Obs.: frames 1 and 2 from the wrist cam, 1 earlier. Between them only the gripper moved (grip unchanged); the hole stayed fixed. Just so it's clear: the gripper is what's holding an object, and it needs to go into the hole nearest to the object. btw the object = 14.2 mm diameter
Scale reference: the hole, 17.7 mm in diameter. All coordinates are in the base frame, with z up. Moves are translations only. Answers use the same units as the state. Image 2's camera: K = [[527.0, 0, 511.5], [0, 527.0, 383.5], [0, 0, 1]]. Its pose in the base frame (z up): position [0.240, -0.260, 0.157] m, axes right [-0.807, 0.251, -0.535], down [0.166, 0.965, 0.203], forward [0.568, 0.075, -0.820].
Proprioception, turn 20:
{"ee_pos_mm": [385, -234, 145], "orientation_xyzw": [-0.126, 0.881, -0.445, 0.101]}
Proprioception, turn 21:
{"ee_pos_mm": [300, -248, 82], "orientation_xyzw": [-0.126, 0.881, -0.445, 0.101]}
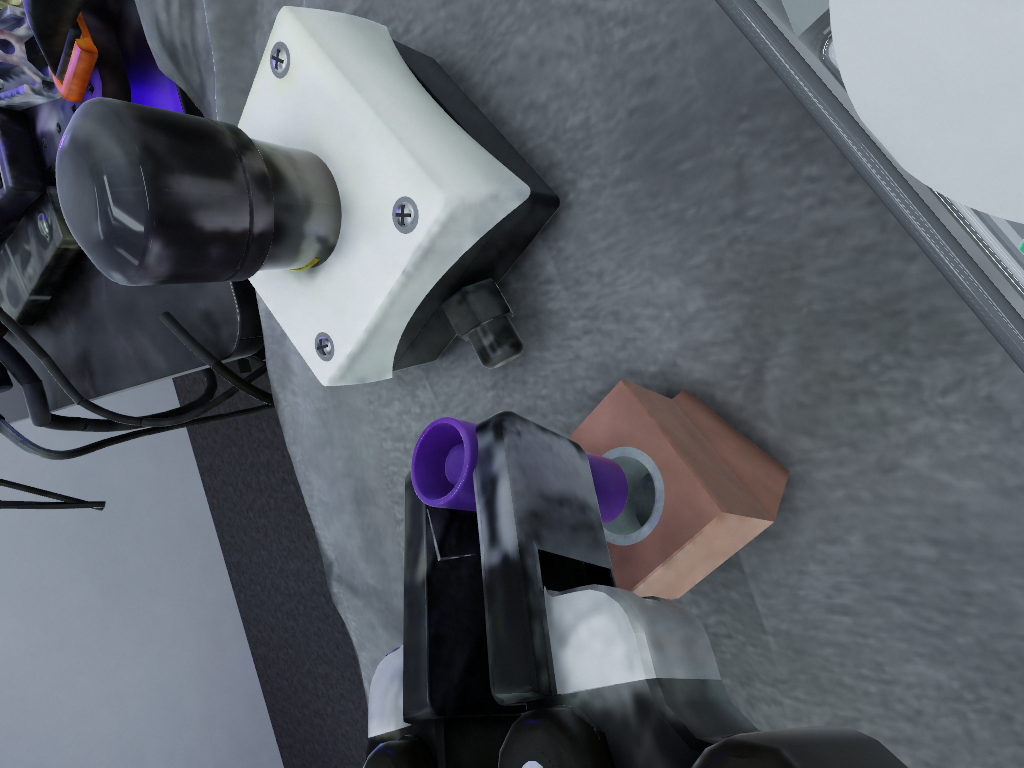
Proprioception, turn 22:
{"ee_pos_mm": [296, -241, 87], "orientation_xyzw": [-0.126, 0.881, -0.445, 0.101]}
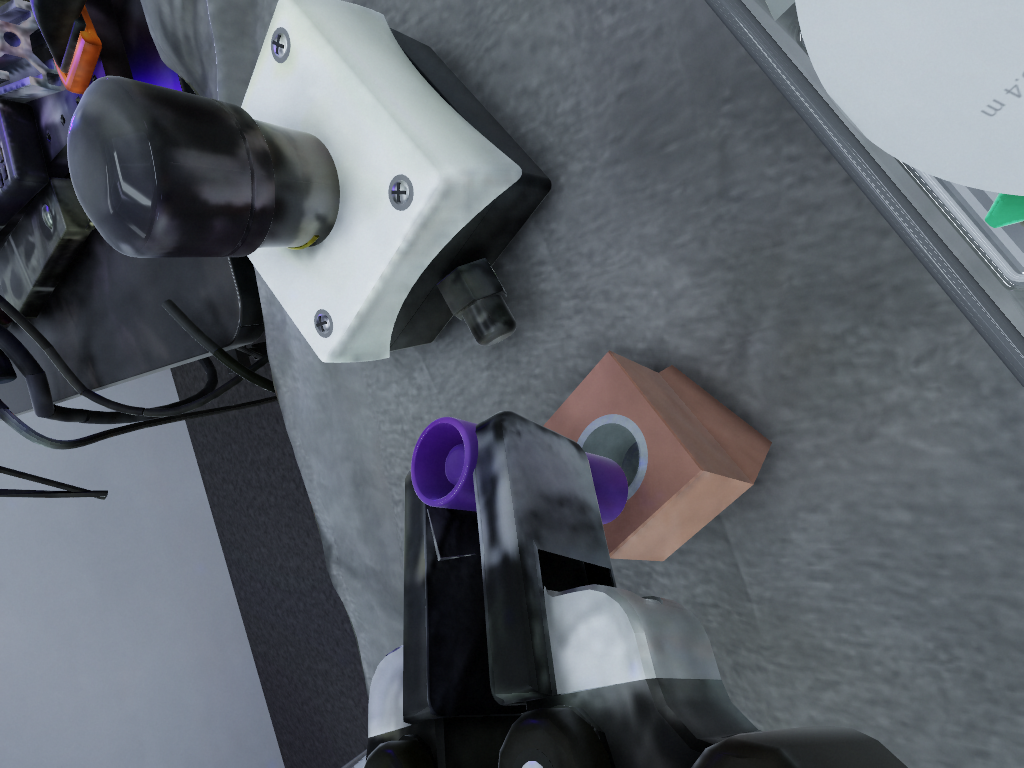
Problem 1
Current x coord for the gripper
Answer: 296
